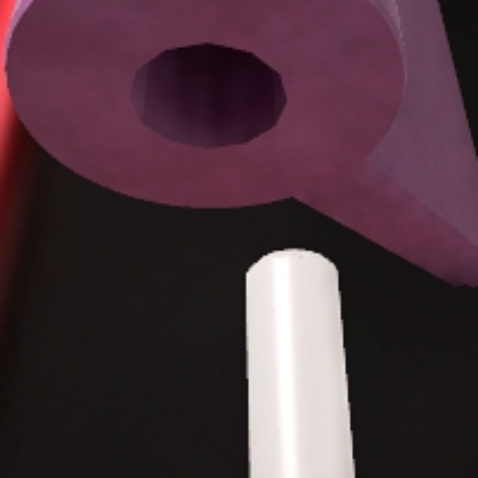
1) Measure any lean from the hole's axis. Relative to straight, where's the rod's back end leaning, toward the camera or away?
It's leaning away from the camera.
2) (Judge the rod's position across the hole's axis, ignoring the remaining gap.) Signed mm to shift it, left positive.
4.4 mm
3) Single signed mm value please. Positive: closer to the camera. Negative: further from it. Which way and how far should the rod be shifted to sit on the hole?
2.9
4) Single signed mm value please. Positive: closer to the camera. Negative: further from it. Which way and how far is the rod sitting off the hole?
-2.9
